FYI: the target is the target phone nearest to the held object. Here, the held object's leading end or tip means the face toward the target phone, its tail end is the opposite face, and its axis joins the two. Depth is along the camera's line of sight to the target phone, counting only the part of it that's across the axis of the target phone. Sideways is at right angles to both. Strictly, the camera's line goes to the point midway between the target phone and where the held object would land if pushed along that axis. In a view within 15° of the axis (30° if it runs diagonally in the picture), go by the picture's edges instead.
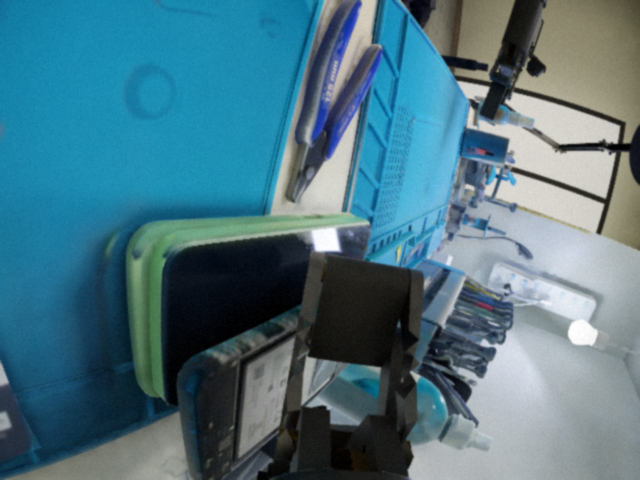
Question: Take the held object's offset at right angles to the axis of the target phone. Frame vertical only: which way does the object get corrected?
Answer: Toward the top

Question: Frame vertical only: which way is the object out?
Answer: Toward the bottom

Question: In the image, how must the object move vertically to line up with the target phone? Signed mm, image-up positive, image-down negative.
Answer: +26 mm

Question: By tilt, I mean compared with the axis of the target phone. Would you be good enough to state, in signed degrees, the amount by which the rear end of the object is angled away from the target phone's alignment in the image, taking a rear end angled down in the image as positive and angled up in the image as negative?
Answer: -2°

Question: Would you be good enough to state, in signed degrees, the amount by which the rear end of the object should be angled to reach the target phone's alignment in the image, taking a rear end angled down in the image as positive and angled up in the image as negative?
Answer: +2°

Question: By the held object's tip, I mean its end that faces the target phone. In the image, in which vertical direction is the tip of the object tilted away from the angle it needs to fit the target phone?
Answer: Down
